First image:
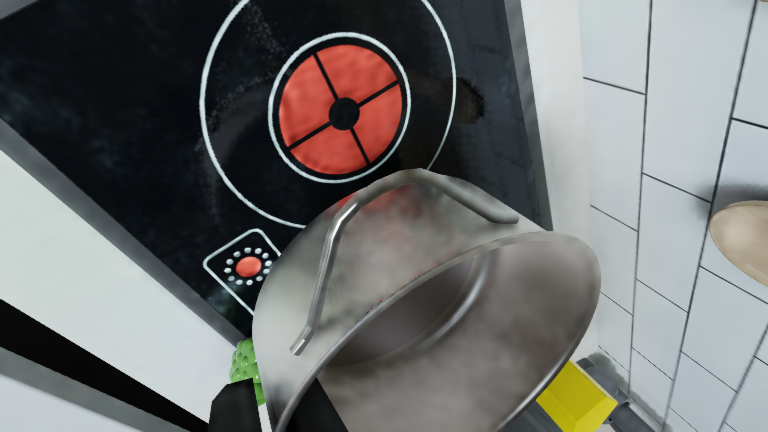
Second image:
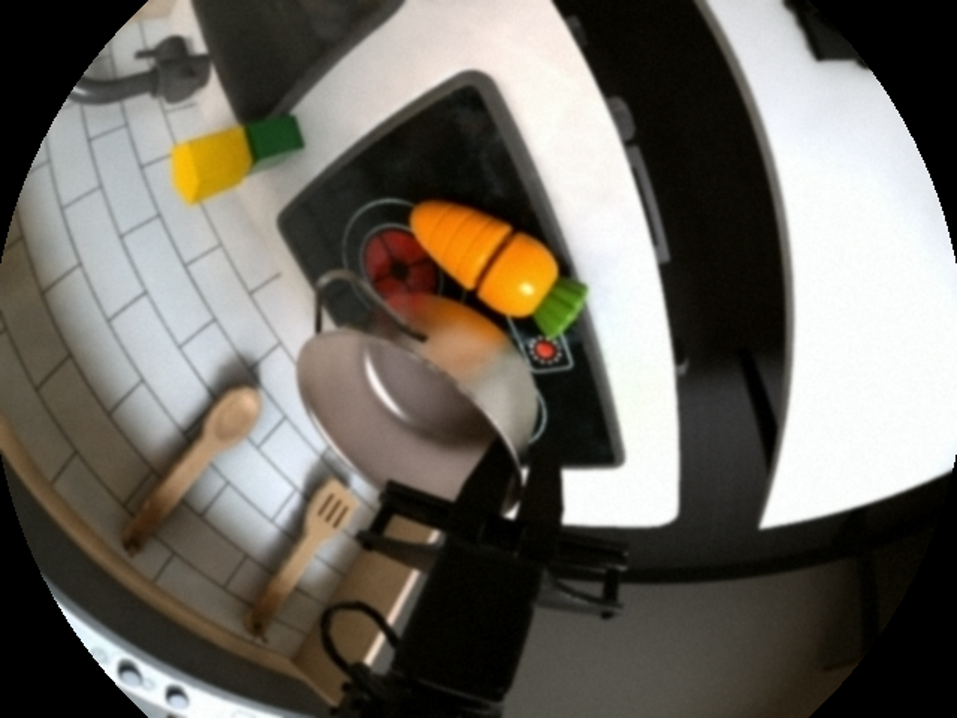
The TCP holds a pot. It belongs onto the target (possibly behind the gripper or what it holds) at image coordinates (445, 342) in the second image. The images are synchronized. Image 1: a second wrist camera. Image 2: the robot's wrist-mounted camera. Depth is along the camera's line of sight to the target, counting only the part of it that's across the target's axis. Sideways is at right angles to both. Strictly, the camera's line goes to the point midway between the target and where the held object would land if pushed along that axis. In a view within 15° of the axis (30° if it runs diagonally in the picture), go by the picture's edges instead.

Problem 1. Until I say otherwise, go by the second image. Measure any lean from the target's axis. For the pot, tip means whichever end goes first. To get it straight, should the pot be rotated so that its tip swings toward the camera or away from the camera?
Toward the camera
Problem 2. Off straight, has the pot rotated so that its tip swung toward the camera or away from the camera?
Away from the camera
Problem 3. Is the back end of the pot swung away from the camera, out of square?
No
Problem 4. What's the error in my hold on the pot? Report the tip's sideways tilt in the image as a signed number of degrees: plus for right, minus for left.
3°
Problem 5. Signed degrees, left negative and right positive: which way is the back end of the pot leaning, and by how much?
-3°
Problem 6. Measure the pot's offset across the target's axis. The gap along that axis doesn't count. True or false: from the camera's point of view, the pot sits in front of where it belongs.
True
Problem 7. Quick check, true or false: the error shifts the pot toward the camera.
True
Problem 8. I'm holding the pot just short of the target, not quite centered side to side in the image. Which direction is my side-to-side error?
Rightward.
